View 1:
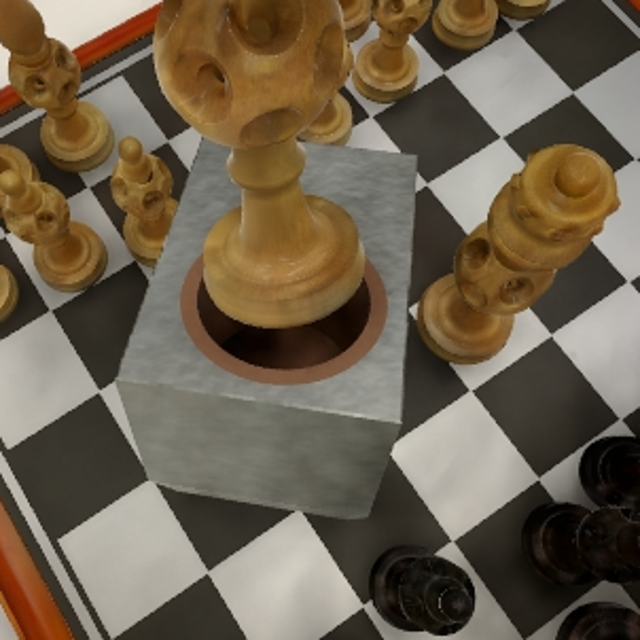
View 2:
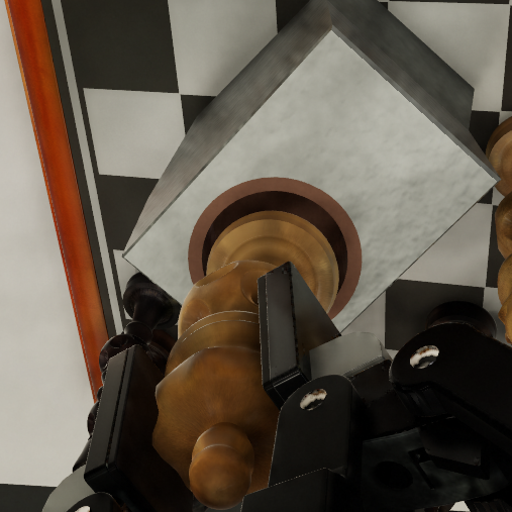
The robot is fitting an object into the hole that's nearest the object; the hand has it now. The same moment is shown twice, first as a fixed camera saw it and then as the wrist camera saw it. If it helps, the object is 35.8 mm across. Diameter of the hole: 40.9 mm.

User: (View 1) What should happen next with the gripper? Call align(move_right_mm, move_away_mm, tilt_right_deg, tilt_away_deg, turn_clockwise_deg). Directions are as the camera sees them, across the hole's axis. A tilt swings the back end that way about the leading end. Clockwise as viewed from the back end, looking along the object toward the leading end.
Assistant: align(0.0, 0.3, 9, -4, 0)
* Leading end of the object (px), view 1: (284, 271)
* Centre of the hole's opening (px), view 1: (283, 297)
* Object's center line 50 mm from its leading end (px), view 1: (249, 57)
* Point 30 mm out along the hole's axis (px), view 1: (288, 201)
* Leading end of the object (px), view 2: (273, 273)
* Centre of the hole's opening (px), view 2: (274, 260)
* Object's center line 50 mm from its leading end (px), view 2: (248, 330)
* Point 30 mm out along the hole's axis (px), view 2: (271, 304)
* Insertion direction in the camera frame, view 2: [0.06, -0.33, 0.94]
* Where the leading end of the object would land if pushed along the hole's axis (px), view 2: (273, 260)
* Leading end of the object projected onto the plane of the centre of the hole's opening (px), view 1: (283, 298)
